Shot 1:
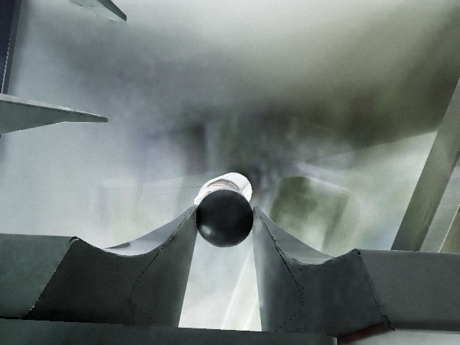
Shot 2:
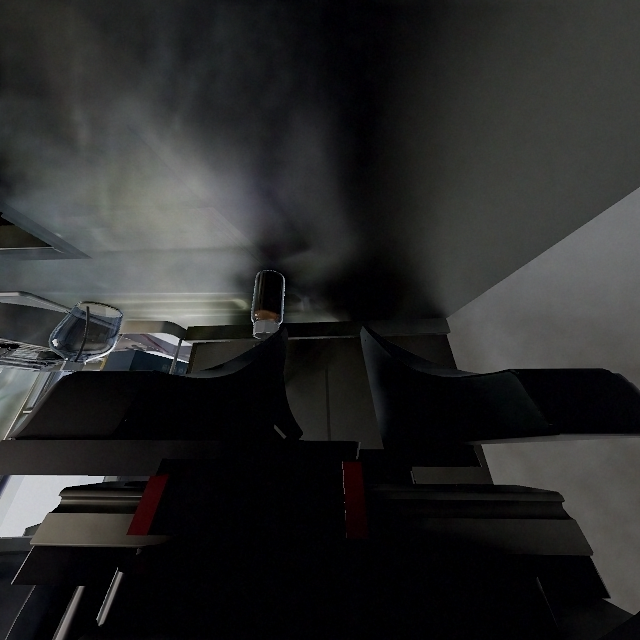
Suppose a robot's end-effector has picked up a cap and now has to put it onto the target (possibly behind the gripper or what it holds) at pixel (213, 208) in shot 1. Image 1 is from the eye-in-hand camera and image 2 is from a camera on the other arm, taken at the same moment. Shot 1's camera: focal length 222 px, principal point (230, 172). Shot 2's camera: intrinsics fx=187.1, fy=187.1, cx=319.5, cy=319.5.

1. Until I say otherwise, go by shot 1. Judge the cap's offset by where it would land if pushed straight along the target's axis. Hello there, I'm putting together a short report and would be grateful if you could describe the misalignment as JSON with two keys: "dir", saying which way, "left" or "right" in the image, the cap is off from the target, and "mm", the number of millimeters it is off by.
{"dir": "right", "mm": 10.4}

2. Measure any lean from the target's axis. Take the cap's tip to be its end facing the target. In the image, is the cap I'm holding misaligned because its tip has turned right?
No

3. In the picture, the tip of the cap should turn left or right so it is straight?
right

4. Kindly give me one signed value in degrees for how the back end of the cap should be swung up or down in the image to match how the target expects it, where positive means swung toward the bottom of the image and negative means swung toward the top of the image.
+5°

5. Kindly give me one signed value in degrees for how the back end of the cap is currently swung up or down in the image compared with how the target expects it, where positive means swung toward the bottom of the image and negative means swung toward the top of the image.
-5°

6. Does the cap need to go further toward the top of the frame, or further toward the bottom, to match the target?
Further toward the top

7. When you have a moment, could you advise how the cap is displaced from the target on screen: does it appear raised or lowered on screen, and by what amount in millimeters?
Lowered, 1.8 mm
